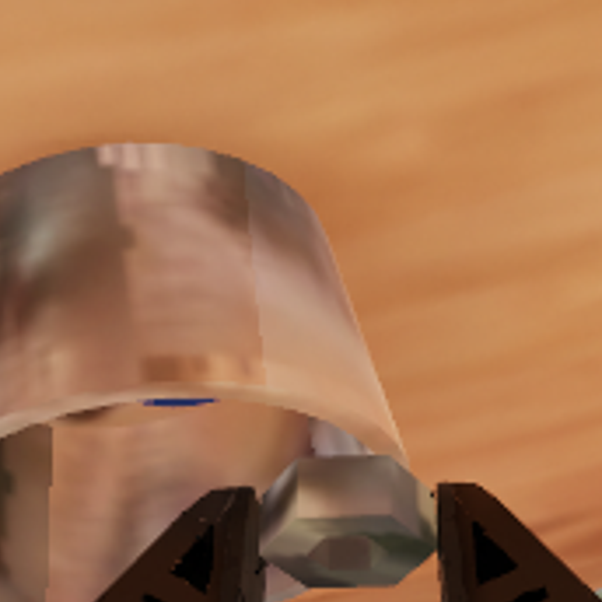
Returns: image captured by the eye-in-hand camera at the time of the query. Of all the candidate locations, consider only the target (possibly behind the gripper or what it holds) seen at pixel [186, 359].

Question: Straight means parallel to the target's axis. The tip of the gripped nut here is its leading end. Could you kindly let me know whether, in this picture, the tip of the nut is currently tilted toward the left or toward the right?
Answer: The tip is tilted toward the right.
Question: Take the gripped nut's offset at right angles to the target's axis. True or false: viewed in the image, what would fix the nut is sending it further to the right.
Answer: False
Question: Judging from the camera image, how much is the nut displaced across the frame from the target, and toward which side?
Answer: 11.1 mm toward the right
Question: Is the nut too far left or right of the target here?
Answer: right
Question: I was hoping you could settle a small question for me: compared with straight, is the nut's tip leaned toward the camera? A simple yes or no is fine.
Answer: No
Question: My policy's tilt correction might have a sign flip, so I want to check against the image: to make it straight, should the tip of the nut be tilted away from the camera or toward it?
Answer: The tip should be tilted toward the camera.
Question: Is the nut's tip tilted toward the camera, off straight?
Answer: No.
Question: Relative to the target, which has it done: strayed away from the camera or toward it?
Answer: toward
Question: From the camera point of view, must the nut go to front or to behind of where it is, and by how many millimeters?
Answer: To behind, 8.6 mm
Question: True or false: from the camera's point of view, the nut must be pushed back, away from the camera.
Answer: True
